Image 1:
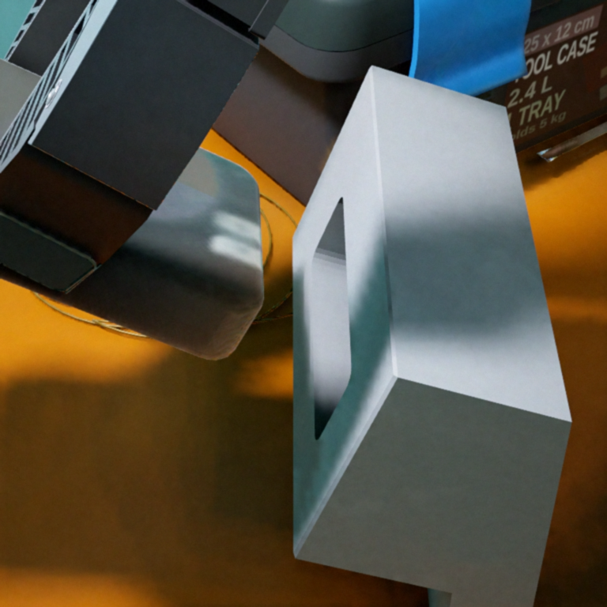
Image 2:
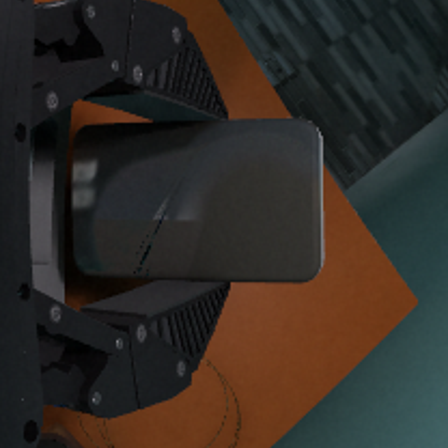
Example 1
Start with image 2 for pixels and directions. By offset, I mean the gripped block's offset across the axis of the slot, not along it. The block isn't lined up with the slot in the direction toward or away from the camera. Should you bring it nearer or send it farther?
Farther
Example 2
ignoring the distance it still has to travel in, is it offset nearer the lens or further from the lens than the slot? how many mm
nearer the lens, 3.3 mm
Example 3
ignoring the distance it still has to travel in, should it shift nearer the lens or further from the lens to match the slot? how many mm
further from the lens, 3.3 mm
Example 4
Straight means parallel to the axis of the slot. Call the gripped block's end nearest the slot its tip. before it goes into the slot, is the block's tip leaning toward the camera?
no
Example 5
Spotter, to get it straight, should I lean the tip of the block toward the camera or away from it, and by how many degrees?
Toward the camera, 9°
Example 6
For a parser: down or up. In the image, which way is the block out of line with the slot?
down
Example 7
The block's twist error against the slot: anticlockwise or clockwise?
The twist error is anticlockwise.
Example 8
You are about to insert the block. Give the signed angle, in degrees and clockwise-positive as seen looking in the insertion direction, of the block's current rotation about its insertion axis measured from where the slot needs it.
-7°
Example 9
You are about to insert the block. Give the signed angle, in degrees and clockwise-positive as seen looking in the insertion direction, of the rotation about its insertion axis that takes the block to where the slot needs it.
+7°
